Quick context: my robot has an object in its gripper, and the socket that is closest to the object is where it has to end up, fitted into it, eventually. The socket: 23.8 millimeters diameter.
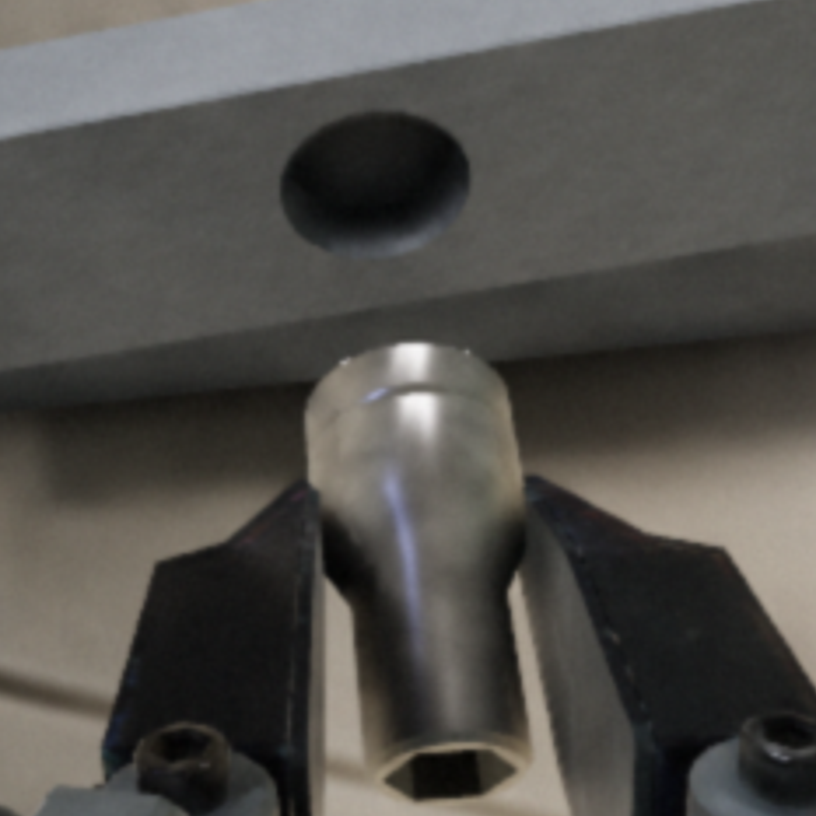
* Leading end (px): (404, 395)
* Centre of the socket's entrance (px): (375, 188)
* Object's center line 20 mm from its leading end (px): (424, 557)
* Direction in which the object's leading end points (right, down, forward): [-0.06, -0.79, 0.61]
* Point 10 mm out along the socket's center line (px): (383, 243)
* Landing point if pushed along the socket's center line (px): (372, 167)
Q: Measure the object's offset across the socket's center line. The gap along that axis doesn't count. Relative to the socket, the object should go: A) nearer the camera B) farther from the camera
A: B
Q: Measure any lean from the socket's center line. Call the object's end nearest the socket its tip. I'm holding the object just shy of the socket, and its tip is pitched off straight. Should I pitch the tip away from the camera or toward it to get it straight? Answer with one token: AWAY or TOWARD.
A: AWAY
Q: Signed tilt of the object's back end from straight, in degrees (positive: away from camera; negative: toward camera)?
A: +2°
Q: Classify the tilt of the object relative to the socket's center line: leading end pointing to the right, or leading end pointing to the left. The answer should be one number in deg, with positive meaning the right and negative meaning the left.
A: 1
